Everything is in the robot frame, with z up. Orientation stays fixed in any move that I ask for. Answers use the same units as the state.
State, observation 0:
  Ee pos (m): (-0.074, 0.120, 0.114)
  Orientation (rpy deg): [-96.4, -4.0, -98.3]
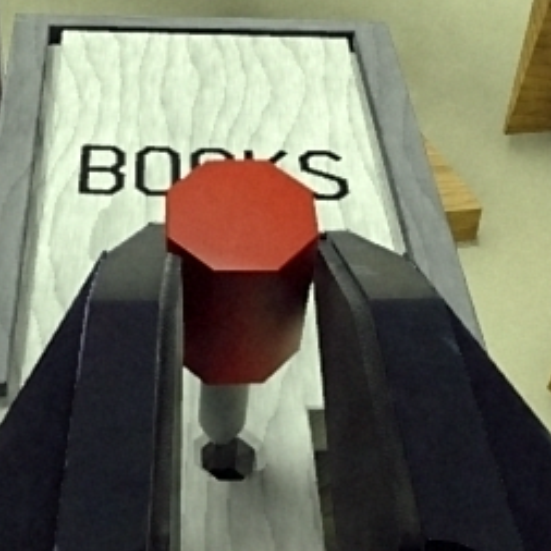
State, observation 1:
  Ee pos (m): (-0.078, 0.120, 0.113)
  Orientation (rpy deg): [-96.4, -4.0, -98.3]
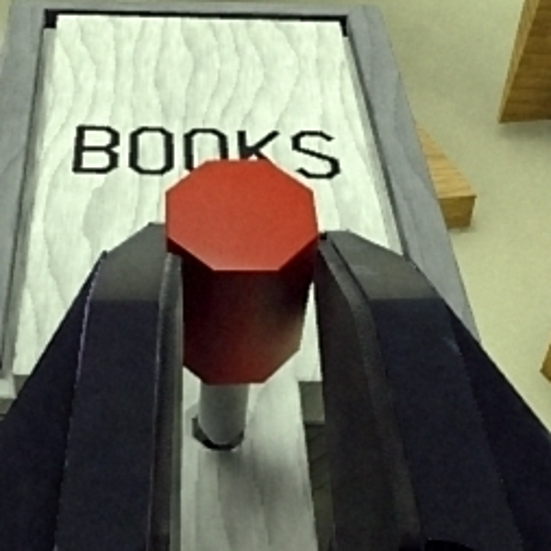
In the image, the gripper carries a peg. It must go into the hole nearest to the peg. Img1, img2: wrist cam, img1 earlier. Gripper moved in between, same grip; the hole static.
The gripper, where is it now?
(-0.078, 0.120, 0.113)
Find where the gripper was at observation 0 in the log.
(-0.074, 0.120, 0.114)
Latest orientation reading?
[-96.4, -4.0, -98.3]
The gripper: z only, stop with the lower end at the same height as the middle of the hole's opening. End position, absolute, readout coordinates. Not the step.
(-0.078, 0.120, 0.111)
